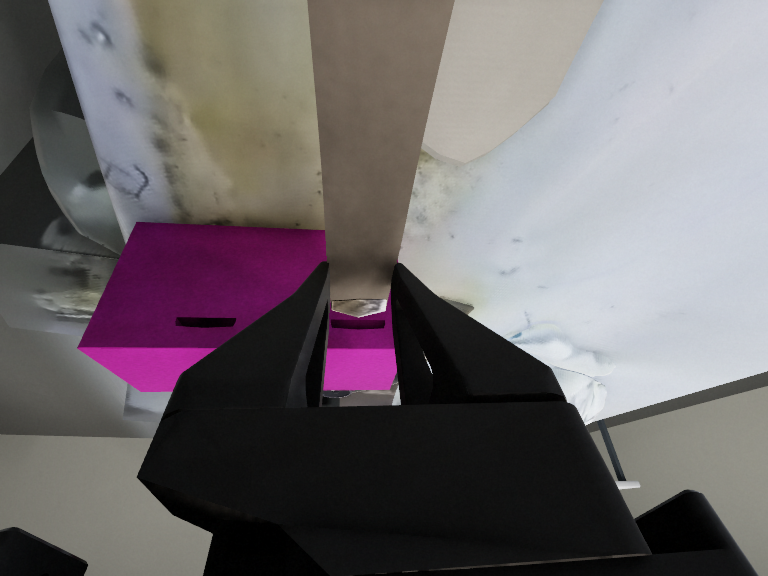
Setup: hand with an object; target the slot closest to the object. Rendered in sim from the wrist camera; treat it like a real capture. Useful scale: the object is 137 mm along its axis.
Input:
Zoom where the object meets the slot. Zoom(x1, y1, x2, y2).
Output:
zoom(240, 120, 500, 380)
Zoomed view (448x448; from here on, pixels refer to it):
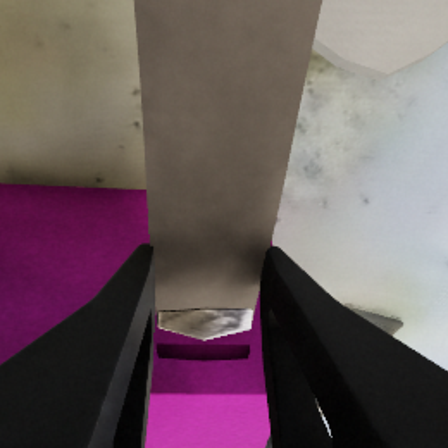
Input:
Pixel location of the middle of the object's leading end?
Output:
(204, 337)
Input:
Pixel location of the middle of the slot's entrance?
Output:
(203, 352)
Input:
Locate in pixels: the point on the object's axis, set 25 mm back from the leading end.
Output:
(207, 289)
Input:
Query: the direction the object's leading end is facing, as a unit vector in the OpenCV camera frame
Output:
[-0.09, 0.51, 0.86]
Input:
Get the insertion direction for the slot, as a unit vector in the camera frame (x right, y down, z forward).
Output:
[-0.11, 0.55, 0.83]
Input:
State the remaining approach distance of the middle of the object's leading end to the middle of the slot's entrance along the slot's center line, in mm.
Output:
14.0 mm
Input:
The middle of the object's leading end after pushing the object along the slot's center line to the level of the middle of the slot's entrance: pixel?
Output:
(201, 360)
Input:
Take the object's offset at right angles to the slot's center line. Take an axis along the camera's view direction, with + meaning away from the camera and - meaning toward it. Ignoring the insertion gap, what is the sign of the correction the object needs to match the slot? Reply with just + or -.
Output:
+
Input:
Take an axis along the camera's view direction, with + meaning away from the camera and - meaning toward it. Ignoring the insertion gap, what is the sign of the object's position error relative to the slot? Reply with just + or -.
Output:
-
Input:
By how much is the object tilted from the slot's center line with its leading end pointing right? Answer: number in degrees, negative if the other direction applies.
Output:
1
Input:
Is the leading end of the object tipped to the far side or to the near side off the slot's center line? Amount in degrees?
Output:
3 degrees to the far side
